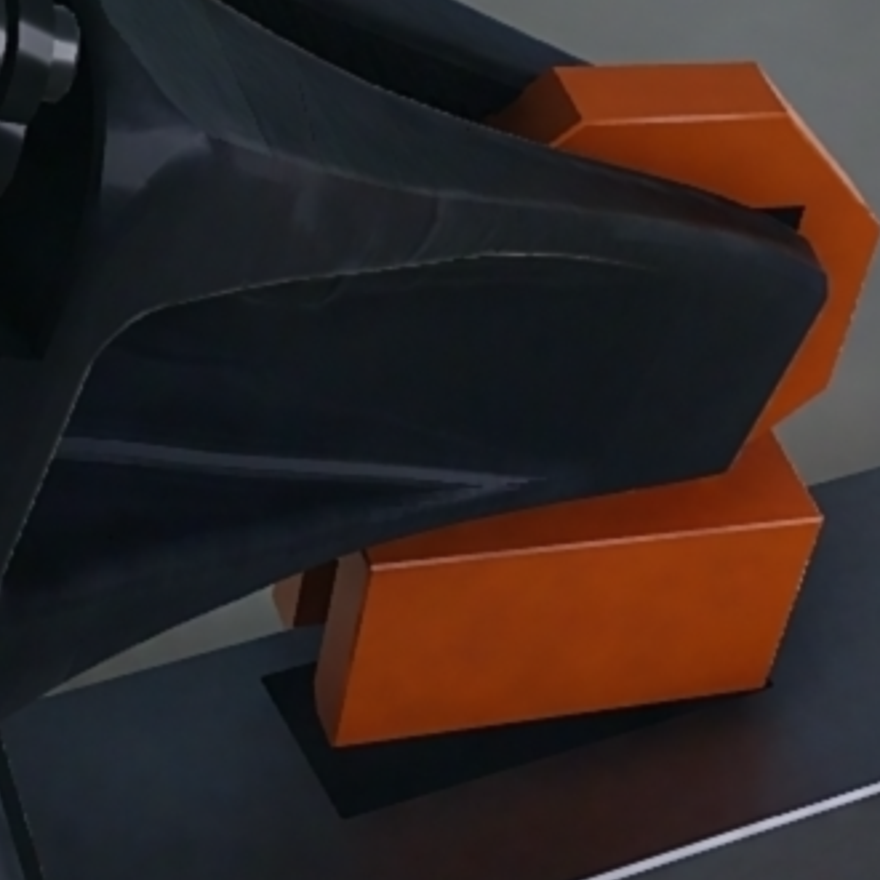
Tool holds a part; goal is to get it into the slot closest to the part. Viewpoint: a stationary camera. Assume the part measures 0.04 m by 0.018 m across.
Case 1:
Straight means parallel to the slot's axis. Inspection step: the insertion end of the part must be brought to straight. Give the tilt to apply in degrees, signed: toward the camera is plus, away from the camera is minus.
3°
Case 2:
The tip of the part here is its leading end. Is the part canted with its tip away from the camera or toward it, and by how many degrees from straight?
Tip away from the camera, 3°
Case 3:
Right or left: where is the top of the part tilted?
right
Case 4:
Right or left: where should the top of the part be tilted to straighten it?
left
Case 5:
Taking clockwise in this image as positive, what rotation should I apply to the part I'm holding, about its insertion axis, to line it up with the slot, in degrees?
-5°
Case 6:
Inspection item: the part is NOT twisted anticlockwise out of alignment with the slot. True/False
True
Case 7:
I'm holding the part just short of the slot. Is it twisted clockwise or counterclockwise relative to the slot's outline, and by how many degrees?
Clockwise, 5 degrees.
